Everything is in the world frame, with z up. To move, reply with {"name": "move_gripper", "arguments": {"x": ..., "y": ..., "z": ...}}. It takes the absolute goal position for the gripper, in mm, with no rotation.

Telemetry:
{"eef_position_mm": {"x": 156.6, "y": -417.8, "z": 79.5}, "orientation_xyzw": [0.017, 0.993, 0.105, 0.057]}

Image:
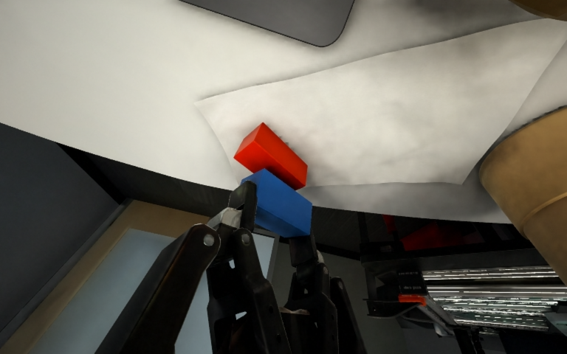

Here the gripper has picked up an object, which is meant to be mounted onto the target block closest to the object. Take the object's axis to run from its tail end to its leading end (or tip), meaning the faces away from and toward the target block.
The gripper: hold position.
{"name": "move_gripper", "arguments": {"x": 156.6, "y": -417.8, "z": 79.5}}

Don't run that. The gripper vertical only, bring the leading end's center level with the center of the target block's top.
{"name": "move_gripper", "arguments": {"x": 156.6, "y": -417.8, "z": 71.4}}
